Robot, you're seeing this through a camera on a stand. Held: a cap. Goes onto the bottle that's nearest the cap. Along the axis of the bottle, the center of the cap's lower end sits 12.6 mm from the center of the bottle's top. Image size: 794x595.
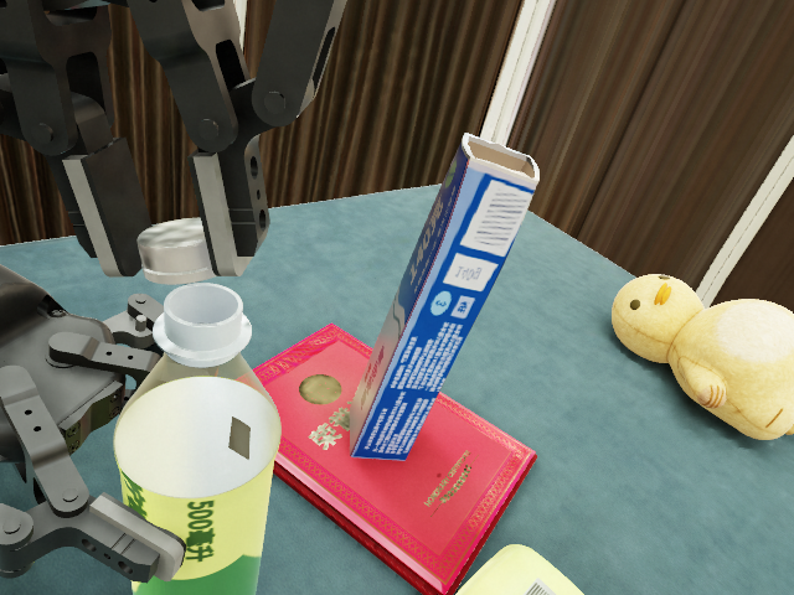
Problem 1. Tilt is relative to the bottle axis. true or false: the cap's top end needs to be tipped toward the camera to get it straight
true
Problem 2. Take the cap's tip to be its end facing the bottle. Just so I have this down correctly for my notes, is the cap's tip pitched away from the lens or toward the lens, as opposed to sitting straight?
Toward
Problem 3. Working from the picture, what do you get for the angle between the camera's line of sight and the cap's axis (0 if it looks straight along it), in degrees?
70°
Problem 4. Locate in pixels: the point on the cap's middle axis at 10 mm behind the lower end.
(184, 237)
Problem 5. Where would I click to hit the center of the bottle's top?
(204, 303)
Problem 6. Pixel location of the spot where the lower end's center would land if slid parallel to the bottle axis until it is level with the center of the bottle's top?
(190, 298)
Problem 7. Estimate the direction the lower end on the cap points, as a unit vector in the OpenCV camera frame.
[0.04, 0.90, 0.44]
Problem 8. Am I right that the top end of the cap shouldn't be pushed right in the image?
No
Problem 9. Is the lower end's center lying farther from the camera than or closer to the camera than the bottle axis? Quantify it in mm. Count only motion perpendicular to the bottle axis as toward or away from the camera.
Farther, 2.5 mm
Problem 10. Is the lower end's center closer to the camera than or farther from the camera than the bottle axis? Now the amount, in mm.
Farther, 2.5 mm
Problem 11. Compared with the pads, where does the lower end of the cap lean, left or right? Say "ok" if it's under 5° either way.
ok
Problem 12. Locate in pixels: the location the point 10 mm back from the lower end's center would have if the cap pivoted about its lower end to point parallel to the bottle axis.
(191, 239)
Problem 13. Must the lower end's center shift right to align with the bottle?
Yes
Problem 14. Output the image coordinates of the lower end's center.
(191, 266)
